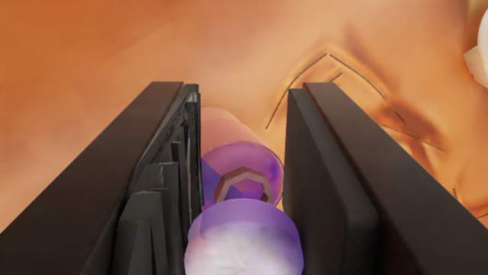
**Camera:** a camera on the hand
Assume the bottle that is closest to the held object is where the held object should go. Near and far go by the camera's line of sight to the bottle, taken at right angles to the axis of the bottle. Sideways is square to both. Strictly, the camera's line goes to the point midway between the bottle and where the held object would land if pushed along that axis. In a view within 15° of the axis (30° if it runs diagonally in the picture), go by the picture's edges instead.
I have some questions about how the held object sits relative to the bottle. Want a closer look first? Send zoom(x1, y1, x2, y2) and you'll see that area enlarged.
zoom(120, 35, 360, 275)
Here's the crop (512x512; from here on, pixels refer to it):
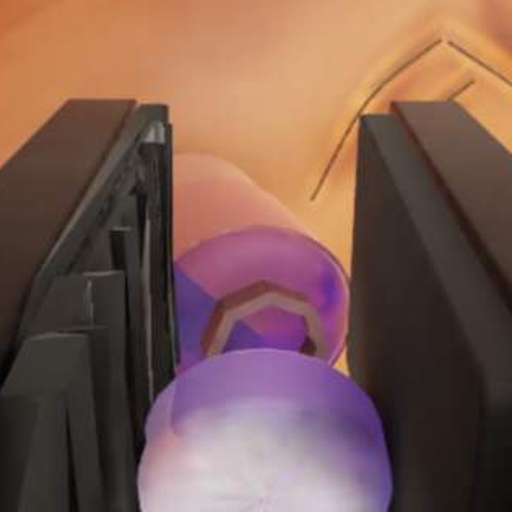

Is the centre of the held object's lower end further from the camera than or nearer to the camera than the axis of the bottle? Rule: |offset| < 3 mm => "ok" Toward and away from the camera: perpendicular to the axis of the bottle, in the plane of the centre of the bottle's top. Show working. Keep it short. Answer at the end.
Leading end at [263, 432], bottle at [269, 352]
Gap along the axis ≈ 23.8 mm
Pushed straight on, it lands at [208, 314]
Its miss has a component of 62.4 px nearer to the camera
Scale that way ≈ 8.57 px/mm
Offset = 62.4 / 8.57 = 7.3 mm
=> Nearer

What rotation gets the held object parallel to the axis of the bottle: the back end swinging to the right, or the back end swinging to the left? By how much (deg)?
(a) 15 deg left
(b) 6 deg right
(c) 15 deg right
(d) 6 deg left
c

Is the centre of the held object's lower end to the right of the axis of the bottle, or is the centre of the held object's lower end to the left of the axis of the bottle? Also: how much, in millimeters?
3.8 mm left

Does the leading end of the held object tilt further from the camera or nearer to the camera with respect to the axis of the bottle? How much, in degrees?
1 deg nearer

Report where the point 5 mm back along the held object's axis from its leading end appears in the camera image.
[264, 477]

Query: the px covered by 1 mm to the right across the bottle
9.4

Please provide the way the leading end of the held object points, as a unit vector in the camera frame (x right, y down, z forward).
[-0.01, -0.39, 0.92]

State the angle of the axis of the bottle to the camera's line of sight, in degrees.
29

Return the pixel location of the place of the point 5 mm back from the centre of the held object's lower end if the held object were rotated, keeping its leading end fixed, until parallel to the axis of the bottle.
[281, 468]

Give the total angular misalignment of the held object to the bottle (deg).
15
